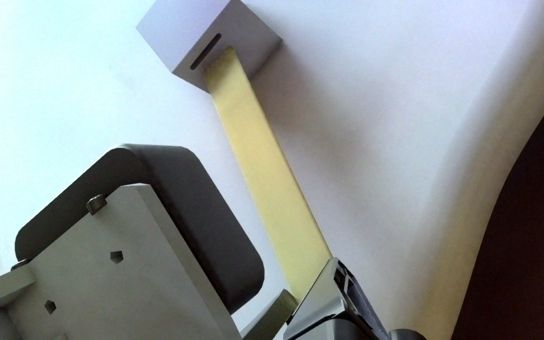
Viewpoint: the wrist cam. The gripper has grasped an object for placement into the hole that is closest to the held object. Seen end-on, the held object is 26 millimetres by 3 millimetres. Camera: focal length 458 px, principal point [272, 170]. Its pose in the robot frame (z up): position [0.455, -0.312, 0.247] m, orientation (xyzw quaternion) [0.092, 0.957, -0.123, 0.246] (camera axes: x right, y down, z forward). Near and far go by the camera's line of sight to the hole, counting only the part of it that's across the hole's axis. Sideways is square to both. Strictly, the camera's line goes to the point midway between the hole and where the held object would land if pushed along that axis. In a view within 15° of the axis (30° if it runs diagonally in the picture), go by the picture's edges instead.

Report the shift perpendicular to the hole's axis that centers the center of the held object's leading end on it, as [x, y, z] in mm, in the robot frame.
[0.4, 0.3, 6.3]
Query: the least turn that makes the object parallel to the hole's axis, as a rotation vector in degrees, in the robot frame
[-5, -3, 12]
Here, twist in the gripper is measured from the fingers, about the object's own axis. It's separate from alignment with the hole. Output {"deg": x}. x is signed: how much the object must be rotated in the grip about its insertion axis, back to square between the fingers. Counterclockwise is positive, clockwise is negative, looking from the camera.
{"deg": -5}
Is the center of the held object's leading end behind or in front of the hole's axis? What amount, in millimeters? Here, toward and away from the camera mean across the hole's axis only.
Behind, 6 mm
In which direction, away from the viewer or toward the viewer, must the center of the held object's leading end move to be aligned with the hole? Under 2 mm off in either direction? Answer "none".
Toward
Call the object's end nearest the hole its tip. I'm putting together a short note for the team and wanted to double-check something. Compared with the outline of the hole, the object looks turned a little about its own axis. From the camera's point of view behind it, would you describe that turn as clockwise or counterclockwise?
Counterclockwise
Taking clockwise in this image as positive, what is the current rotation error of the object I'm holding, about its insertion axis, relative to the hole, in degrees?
-5°
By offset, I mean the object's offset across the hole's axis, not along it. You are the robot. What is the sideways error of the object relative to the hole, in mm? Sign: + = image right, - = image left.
+2 mm
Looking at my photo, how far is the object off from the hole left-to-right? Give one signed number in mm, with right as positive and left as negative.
+2 mm
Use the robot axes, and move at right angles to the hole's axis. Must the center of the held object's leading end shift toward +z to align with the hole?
Yes
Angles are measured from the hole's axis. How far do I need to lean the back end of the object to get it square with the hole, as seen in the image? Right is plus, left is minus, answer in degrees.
13°
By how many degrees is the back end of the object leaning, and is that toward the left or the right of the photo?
13°, toward the left.
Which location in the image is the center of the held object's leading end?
[216, 59]
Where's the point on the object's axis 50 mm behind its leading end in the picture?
[243, 120]
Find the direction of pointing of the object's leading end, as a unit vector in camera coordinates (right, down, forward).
[-0.36, -0.79, 0.50]
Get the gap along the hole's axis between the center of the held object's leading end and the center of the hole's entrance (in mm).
5 mm
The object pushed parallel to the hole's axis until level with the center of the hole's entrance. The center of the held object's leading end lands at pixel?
[212, 55]
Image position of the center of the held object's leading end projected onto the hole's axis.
[209, 56]
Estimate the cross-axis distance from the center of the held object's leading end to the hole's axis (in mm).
6 mm
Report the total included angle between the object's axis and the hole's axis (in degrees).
14°
